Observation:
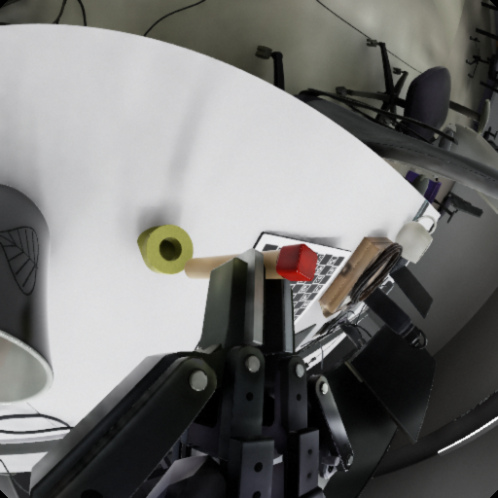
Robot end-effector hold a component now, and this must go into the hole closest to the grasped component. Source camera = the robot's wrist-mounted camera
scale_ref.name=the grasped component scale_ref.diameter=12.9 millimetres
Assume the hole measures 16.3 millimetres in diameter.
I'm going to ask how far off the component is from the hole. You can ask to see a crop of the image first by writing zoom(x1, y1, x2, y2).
zoom(150, 220, 270, 340)
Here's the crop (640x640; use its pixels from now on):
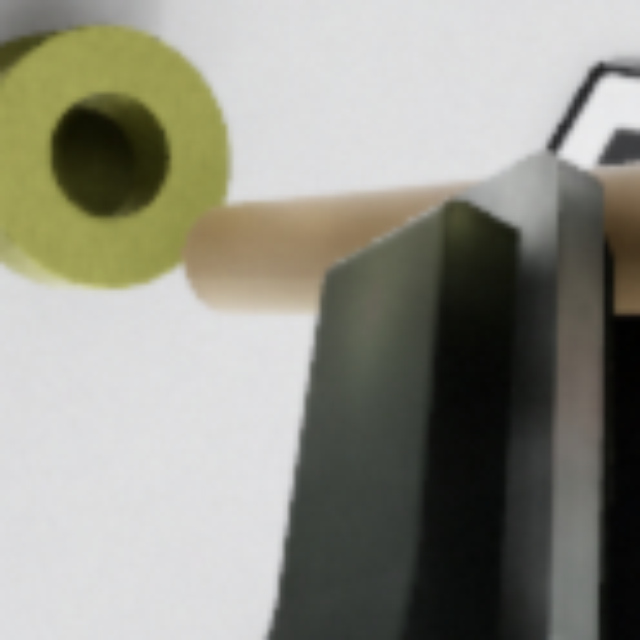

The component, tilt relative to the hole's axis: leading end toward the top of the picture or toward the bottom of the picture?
Up

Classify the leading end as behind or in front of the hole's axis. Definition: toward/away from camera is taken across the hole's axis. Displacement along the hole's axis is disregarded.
Behind

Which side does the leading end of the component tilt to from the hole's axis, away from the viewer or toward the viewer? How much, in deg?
Toward, 5°

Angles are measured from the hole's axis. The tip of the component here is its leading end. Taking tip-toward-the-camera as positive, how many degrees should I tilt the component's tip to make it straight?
-5 degrees
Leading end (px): (232, 258)
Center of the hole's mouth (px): (110, 155)
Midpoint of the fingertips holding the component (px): (554, 237)
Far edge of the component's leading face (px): (279, 247)
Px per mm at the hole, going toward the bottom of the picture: 7.8
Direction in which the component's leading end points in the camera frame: [-0.65, 0.09, 0.76]
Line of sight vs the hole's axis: 17°
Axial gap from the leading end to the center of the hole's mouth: 19.9 mm
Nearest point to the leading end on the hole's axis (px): (158, 137)
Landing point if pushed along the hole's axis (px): (177, 263)
